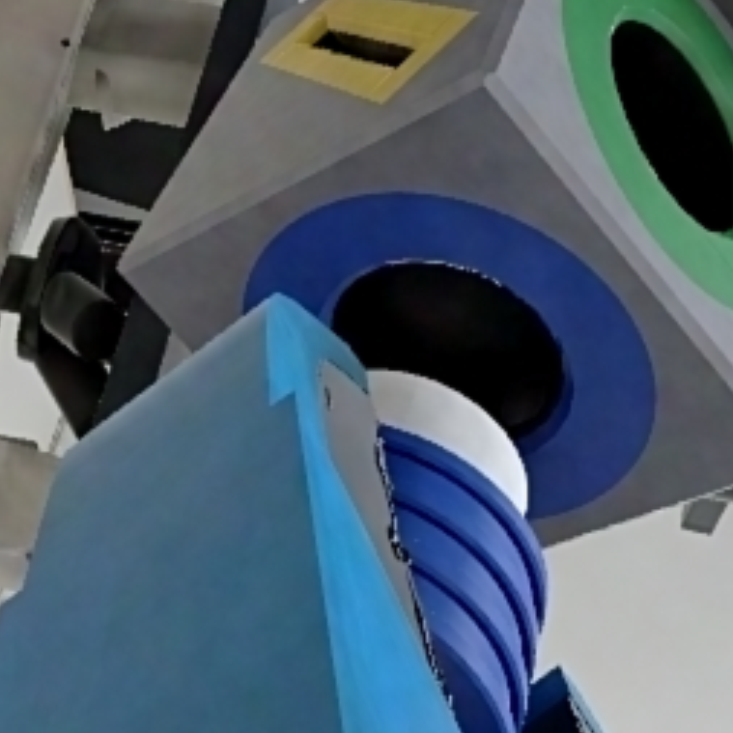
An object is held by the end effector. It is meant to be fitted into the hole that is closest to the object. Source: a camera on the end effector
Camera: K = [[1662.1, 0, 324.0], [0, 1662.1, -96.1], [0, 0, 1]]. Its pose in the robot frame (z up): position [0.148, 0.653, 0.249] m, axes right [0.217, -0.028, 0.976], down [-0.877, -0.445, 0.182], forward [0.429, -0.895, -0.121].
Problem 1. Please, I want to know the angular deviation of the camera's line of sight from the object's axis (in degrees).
45
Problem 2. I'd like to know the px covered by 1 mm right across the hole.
7.4
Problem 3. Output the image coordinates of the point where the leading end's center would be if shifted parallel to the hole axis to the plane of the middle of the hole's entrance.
[440, 362]
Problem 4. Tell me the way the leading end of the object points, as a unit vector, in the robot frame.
[0.79, -0.60, 0.09]
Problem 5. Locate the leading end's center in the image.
[403, 466]
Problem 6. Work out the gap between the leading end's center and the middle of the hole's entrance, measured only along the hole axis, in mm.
19.0
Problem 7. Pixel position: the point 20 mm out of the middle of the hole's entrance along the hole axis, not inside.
[403, 474]
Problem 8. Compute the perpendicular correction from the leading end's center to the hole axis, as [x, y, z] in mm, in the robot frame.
[-0.2, -0.3, 0.3]
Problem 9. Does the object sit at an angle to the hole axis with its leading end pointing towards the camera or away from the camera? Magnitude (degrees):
3° away
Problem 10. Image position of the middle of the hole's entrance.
[442, 364]
